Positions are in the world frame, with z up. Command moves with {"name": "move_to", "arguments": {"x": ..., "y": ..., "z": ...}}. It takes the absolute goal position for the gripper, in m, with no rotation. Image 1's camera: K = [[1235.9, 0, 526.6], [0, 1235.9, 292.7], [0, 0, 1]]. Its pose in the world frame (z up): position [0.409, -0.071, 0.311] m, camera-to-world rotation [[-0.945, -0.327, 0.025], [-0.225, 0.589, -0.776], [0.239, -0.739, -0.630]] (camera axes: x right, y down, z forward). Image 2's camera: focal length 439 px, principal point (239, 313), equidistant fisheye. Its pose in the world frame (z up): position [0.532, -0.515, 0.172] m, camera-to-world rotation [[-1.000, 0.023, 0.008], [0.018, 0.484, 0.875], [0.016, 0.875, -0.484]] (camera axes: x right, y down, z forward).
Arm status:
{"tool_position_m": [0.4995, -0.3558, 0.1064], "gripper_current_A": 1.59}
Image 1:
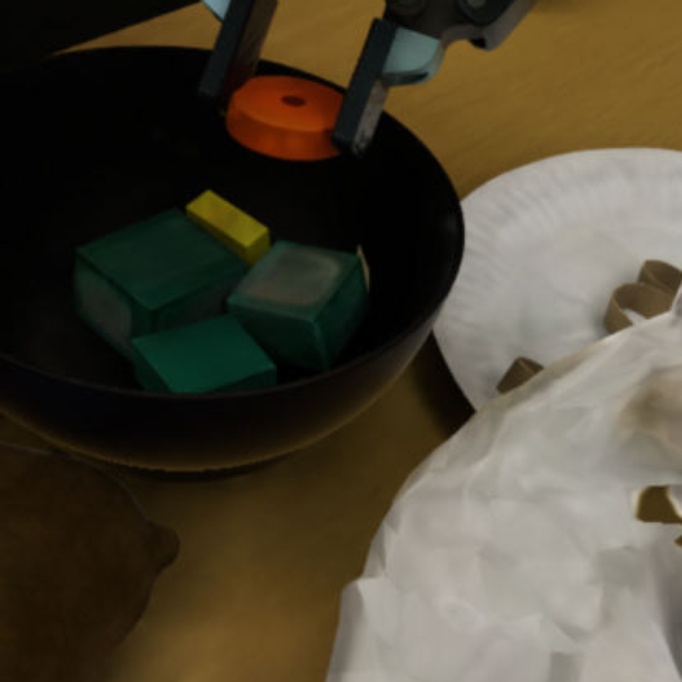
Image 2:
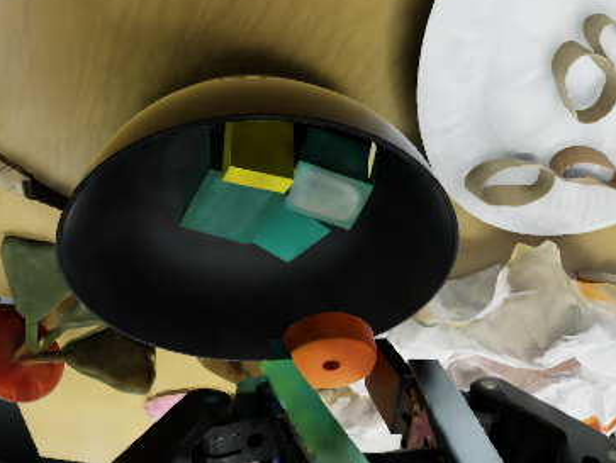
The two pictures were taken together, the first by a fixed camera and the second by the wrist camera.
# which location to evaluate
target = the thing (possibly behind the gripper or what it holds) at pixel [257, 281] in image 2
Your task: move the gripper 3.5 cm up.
{"name": "move_to", "arguments": {"x": 0.4995, "y": -0.3558, "z": 0.1414}}
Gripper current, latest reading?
1.59 A
